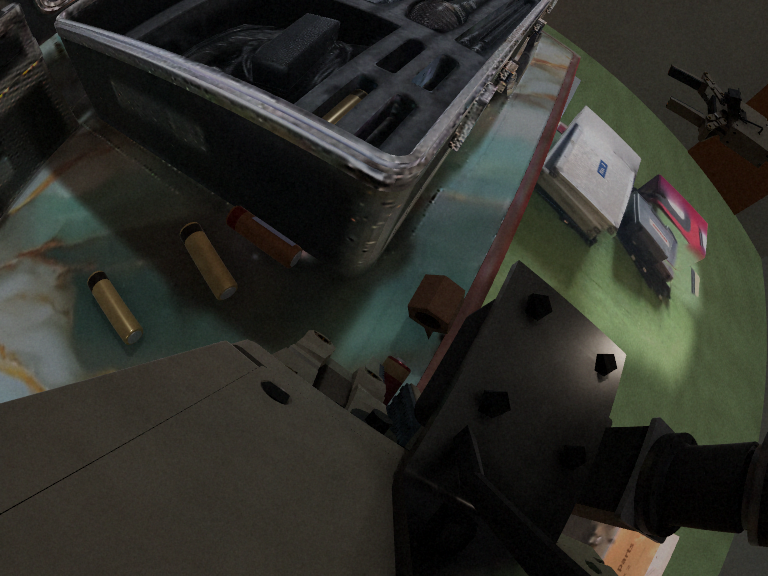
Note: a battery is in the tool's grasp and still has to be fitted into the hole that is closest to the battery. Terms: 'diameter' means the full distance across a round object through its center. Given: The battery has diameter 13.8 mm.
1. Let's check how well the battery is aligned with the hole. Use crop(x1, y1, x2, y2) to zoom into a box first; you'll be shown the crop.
crop(360, 270, 480, 390)
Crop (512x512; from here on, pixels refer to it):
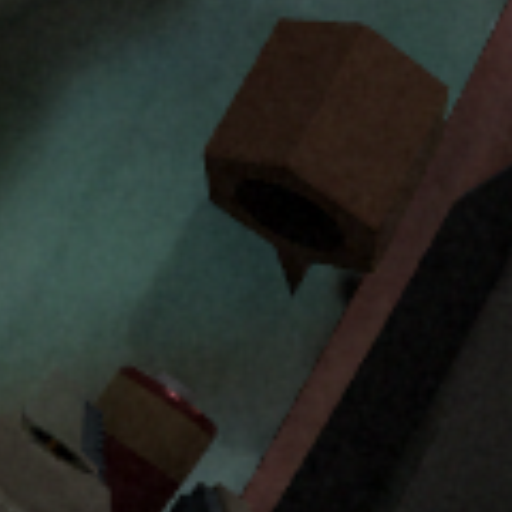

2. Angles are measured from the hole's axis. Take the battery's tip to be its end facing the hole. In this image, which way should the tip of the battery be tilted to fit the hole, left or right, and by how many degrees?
Left, 6 degrees

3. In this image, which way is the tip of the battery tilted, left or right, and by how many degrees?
Right, 6 degrees

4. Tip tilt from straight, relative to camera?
9° toward the camera.

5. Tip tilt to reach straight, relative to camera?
9° away from the camera.

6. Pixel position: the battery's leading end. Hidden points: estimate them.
(179, 384)

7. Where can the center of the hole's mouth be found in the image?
(288, 215)

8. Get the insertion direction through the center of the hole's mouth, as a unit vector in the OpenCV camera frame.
[0.49, -0.78, 0.38]

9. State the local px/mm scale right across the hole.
8.3

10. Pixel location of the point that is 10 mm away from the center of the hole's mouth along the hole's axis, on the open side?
(250, 285)

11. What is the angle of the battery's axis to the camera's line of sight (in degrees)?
85

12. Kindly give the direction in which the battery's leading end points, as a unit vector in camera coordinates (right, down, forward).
[0.58, -0.79, 0.22]

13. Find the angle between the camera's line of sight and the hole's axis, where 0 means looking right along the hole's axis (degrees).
68

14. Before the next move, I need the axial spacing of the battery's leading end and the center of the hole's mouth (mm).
23.7

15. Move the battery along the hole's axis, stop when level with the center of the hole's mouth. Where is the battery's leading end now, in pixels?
(272, 219)

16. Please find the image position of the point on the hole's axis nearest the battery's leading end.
(194, 384)

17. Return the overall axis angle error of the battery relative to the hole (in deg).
11
